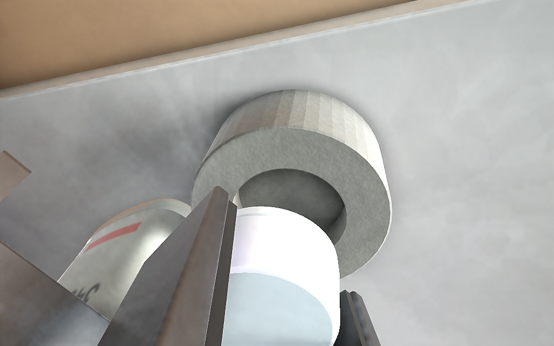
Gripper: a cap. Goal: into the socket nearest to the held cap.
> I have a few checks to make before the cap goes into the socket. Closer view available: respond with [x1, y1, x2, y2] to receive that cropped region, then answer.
[180, 6, 520, 346]
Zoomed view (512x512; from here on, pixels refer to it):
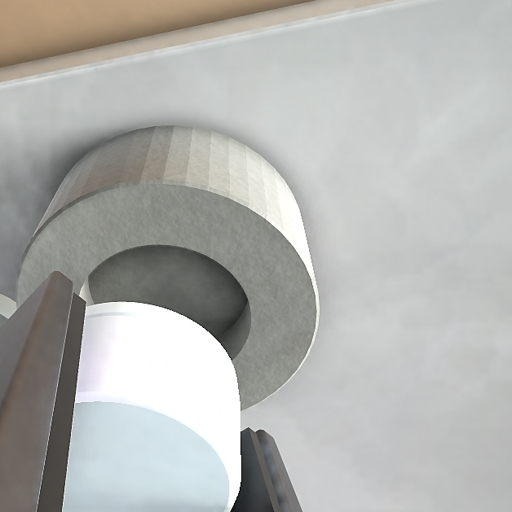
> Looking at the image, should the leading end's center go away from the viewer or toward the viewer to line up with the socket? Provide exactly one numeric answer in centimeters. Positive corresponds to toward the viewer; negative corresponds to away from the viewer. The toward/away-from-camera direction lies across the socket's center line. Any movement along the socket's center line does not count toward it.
-0.65
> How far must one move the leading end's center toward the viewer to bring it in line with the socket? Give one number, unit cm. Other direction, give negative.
-0.65
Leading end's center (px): [132, 385]
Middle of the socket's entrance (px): [163, 318]
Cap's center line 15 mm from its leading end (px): [120, 453]
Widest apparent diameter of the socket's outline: 174 px
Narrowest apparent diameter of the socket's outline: 136 px
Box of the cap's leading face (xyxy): [29, 301, 238, 456]
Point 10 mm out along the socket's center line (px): [158, 348]
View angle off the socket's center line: 39°
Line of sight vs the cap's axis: 45°
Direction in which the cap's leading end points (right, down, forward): [0.11, -0.52, 0.85]
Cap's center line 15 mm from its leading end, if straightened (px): [119, 454]
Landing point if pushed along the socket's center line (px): [149, 292]
